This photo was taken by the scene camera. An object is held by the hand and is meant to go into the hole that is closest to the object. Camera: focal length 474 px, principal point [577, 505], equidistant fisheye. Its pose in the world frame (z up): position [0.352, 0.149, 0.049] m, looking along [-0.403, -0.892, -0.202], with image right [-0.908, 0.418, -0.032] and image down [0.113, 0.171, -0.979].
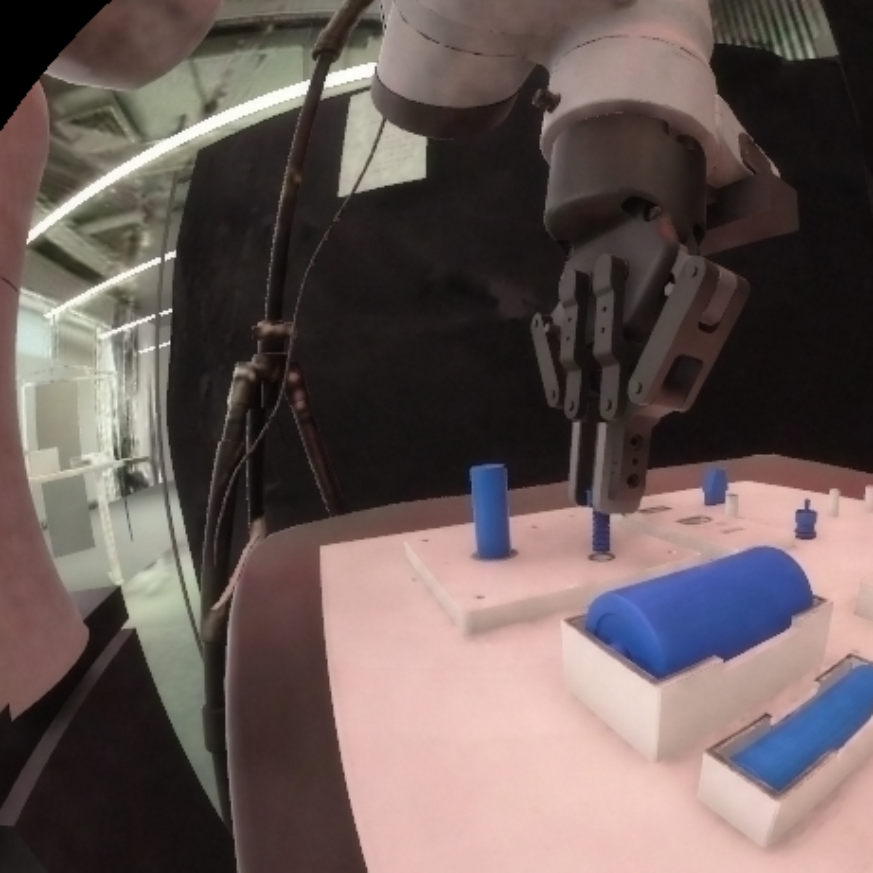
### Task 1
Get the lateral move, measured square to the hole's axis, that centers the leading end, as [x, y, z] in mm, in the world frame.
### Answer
[2.9, 5.6, 0.0]
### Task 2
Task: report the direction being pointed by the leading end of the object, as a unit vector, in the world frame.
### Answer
[0.03, 0.01, -1.00]
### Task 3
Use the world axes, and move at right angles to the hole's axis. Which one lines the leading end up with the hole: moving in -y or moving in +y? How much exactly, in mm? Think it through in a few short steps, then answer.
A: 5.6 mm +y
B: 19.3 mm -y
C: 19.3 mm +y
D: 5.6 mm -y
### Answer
Move right ≈ 0.0 mm, along [-0.89, 0.46, 0.00]
Move away from the camera ≈ -6.3 mm, along [-0.46, -0.89, 0.00]
y: 0.0 × 0.46 + -6.3 × -0.89 = 5.6 mm
Answer: A
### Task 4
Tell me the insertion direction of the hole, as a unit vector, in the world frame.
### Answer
[0.00, 0.00, -1.00]
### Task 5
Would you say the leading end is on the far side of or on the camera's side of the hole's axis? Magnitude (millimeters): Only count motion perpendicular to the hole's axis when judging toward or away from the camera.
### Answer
Unclear from this view: probably between 0.0 mm and 12.0 mm to the far side. I'd look again from closer, or from another side.
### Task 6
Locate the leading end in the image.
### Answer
[601, 550]
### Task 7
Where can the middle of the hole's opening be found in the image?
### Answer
[601, 556]
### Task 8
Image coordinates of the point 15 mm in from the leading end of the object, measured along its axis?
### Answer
[601, 517]
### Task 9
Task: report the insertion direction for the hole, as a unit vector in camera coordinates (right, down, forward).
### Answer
[0.03, 0.98, 0.20]
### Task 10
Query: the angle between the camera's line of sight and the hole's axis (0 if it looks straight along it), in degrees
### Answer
72 degrees
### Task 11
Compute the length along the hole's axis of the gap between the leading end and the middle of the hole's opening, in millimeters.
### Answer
1.2 mm
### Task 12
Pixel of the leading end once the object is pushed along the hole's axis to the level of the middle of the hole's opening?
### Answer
[601, 552]
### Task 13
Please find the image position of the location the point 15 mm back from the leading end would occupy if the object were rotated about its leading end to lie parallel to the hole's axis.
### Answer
[600, 517]
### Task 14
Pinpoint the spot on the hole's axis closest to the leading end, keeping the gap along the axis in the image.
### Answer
[601, 554]
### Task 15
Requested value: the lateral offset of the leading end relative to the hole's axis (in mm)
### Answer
6.3 mm
